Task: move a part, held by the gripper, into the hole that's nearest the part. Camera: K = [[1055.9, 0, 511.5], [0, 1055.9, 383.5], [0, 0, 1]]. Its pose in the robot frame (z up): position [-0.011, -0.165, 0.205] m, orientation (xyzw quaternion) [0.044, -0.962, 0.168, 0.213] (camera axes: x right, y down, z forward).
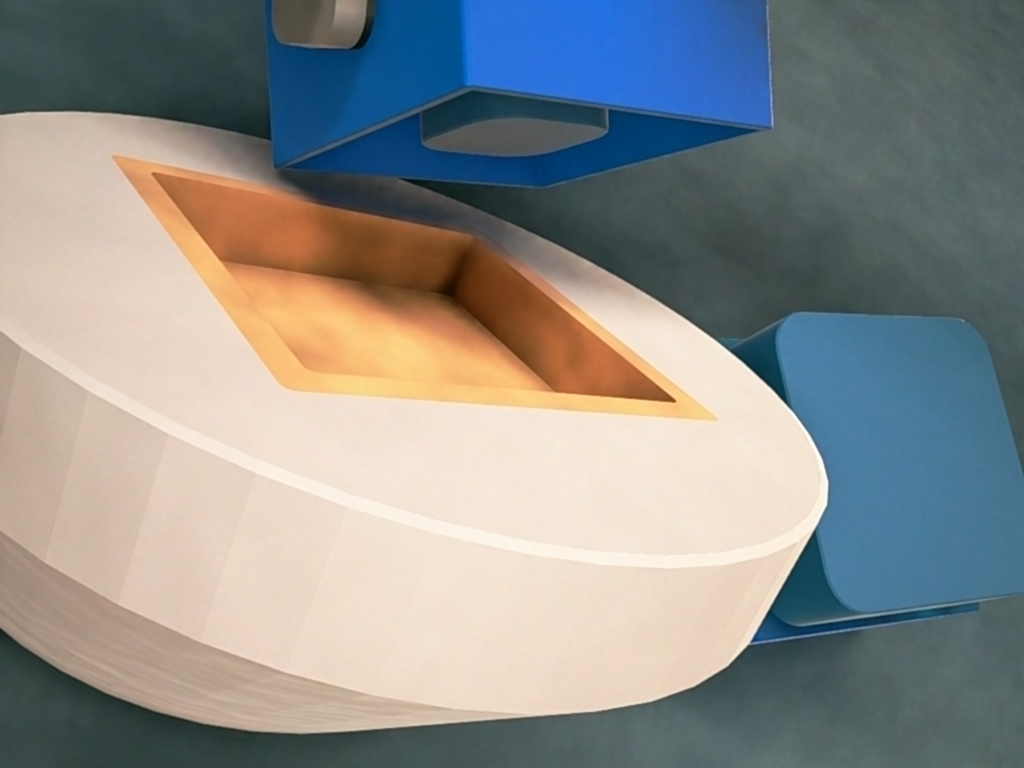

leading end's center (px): [514, 149]
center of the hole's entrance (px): [411, 285]
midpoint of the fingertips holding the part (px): [497, 63]
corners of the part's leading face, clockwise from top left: [270, 168], [468, 85], [776, 129], [543, 188]
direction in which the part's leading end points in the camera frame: [0.05, 1.00, 0.02]
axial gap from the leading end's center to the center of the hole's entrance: 20.7 mm
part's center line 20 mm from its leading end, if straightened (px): [558, 36]
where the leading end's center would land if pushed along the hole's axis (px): [472, 258]
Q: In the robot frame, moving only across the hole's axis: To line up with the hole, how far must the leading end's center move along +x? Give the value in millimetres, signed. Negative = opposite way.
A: 17.2
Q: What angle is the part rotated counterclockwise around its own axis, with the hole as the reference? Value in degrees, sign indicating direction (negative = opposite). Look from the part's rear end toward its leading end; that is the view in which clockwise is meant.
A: -1
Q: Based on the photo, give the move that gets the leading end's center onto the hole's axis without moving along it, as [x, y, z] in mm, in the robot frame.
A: [17.2, 16.4, 17.3]
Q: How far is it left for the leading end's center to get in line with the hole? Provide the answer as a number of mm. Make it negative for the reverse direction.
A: 7.9
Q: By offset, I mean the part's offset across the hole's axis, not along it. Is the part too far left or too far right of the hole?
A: right
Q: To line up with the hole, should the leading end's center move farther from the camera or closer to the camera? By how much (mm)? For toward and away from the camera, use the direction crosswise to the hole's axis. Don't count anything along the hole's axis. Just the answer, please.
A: closer, 28.4 mm
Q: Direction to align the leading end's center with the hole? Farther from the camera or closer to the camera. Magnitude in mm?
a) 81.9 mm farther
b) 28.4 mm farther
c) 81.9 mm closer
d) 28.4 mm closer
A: d
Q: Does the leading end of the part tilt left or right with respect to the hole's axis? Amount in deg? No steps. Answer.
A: right, 24 degrees
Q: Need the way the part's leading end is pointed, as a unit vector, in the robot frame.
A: [-0.21, 0.93, -0.30]
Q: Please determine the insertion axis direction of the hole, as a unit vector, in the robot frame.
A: [0.06, 0.70, -0.72]
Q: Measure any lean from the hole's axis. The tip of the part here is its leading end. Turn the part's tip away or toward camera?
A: away
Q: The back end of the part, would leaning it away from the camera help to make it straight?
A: No
